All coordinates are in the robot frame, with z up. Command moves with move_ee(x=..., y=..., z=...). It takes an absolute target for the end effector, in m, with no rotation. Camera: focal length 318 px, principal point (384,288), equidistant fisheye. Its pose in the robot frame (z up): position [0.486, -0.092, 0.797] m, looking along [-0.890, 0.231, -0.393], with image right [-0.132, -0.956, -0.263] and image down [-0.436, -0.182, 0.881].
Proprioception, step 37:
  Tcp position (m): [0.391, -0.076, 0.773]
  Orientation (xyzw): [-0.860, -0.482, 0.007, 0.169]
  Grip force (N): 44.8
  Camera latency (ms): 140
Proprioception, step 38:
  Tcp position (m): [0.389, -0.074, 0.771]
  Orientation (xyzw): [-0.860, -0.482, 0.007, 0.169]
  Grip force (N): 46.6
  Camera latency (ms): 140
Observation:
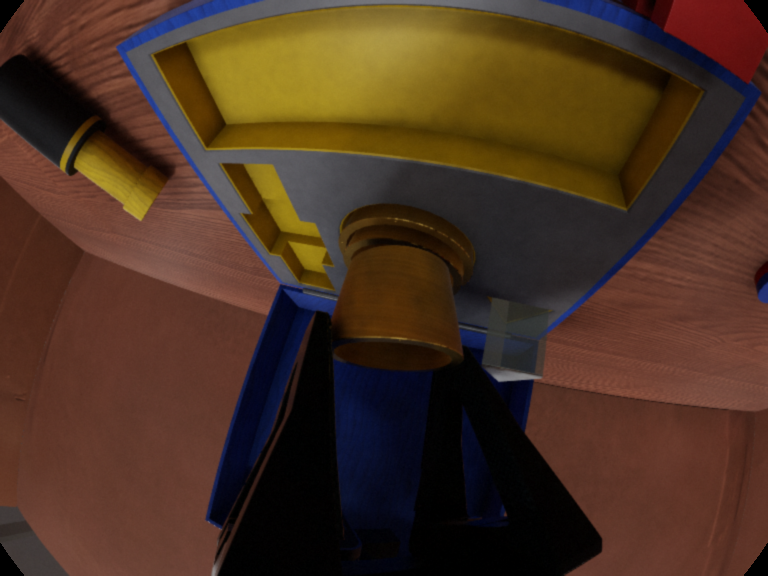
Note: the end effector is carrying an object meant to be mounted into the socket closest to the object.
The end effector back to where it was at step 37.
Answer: move_ee(x=0.391, y=-0.076, z=0.773)
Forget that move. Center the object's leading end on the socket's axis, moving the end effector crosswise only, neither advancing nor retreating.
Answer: move_ee(x=0.369, y=-0.071, z=0.771)
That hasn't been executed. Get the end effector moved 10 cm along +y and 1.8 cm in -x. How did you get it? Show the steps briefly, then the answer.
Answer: Now at [0.389, -0.074, 0.771]
Move by [-0.018, 0.100, 0.000]
x: 0.389 - 0.018 = 0.371
y: -0.074 + 0.100 = 0.026
z: 0.771 + 0.000 = 0.771
Answer: move_ee(x=0.371, y=0.026, z=0.771)
